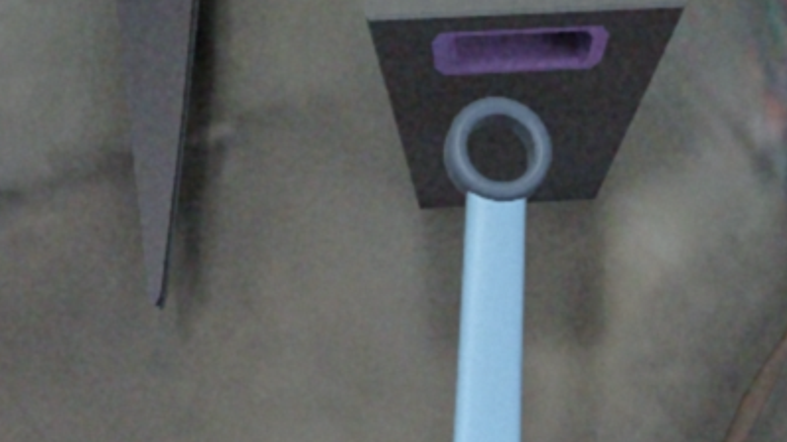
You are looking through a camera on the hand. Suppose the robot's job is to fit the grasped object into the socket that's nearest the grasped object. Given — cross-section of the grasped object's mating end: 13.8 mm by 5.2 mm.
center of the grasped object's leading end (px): [500, 101]
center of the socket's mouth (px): [519, 51]
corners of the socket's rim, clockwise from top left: [447, 36], [595, 30], [585, 65], [450, 71]
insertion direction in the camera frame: [-0.07, -0.99, 0.11]
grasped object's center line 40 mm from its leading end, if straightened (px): [522, 407]
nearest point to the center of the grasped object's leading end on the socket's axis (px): [523, 94]
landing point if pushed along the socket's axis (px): [496, 59]
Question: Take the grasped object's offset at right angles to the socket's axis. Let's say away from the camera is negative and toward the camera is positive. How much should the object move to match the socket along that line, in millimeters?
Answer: +1.9 mm
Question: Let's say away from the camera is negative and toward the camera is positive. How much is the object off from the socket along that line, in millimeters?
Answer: -1.9 mm
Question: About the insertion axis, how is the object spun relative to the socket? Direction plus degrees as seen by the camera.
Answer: CW 11°
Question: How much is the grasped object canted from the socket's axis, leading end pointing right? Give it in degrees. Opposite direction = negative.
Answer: 6
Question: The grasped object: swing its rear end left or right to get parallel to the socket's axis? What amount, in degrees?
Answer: right, 6 degrees
